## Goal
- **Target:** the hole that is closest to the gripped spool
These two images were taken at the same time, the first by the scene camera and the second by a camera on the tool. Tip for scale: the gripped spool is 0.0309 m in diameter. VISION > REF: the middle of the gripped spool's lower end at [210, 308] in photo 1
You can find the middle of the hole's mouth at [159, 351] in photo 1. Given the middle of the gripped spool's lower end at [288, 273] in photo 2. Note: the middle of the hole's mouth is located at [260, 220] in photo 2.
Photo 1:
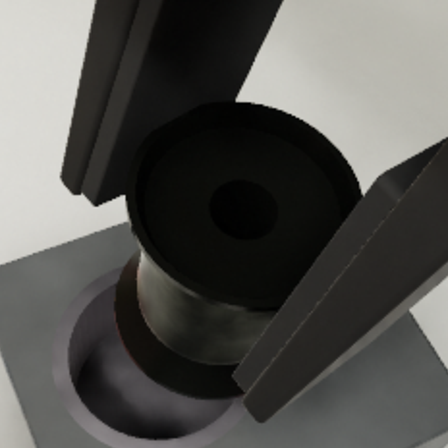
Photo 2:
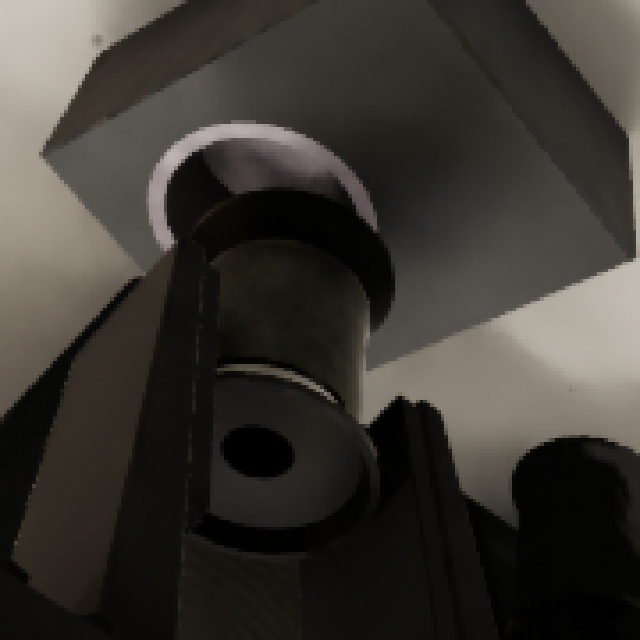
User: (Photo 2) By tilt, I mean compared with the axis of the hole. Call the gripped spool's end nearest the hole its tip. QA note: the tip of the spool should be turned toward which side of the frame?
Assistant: Right
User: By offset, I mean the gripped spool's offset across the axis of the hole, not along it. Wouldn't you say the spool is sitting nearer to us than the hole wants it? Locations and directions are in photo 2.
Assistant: Yes
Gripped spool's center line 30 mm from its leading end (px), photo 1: [242, 213]
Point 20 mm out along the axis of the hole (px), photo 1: [162, 300]
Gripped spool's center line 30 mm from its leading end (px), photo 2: [258, 445]
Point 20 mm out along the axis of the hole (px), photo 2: [231, 312]
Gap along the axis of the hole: 14.1 mm
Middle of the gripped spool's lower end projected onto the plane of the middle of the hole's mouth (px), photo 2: [306, 209]
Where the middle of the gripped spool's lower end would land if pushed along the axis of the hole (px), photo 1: [203, 344]
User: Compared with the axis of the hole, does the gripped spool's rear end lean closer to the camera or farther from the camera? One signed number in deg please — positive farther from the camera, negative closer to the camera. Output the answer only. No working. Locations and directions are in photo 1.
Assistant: -1
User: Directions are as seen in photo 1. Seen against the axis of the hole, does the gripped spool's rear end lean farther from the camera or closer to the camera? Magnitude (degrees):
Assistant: Closer, 1°
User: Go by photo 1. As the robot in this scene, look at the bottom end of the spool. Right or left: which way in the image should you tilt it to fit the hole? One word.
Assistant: right
